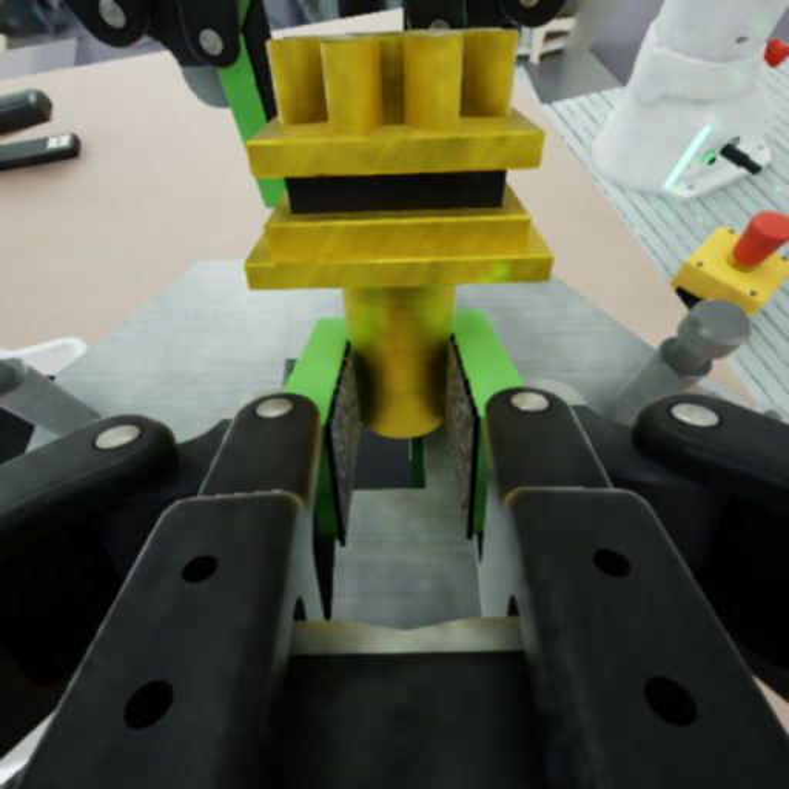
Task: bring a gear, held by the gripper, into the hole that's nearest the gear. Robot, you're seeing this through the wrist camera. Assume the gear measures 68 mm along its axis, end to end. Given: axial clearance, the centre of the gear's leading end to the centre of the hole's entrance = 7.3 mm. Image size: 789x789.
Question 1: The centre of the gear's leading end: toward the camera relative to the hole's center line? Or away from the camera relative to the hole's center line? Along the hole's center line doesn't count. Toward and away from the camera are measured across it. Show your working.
Leading end at (402, 405), hole at (350, 418)
Gap along the axis ≈ 7.3 mm
Pushed straight in, it lands at (403, 418)
Its miss has a component of 9.5 px toward the camera
Scale that way ≈ 3.61 px/mm
Offset = 9.5 / 3.61 = 2.6 mm
Answer: toward
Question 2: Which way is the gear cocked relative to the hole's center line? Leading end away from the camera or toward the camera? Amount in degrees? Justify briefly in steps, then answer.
If it were straight, the gear would be seen about 26° from end-on
It's seen about 48° from end-on
Its back end leans 48 - 26 = 22° away from the camera, so its leading end points toward the camera
Answer: toward, 22°
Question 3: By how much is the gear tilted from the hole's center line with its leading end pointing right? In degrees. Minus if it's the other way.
-4
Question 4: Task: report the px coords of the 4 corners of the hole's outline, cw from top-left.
(286, 359), (420, 355), (426, 488), (269, 491)
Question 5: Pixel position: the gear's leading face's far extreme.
(393, 377)
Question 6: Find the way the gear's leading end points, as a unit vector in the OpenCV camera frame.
[0.03, 0.76, 0.65]
